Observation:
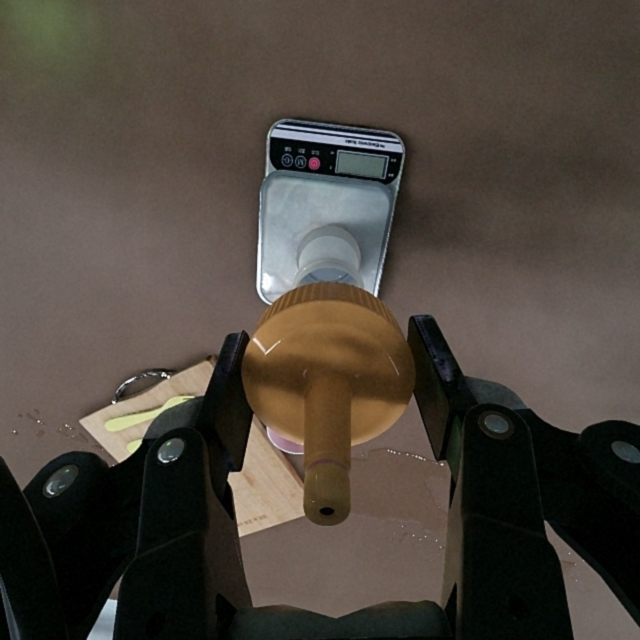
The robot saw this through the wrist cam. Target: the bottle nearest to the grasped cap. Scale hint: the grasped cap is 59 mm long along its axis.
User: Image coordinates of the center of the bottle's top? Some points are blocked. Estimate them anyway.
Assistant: (328, 296)
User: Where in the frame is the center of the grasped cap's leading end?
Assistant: (327, 354)
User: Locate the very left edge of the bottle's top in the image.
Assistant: (293, 296)
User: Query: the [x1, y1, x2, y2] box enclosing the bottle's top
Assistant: [293, 261, 363, 328]
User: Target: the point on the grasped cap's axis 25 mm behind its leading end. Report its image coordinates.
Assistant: (327, 397)
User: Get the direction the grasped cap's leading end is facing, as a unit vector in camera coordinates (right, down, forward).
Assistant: [0.03, -0.38, 0.92]
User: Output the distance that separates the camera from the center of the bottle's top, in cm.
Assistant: 22.2 cm
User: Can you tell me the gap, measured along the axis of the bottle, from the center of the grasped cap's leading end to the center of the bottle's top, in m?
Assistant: 0.1129
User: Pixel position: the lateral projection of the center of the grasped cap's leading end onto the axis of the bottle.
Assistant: (329, 389)
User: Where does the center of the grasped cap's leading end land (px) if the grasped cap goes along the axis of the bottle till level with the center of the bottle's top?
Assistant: (327, 275)
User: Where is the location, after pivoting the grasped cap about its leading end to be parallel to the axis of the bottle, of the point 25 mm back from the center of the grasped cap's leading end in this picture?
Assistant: (327, 396)
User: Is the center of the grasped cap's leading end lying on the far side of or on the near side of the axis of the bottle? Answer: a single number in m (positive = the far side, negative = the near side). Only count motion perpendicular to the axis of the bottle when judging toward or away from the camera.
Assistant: -0.0151
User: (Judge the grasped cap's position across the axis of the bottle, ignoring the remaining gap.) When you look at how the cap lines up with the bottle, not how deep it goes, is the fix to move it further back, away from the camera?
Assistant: Yes
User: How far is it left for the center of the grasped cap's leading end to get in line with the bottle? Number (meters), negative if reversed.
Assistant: -0.0004
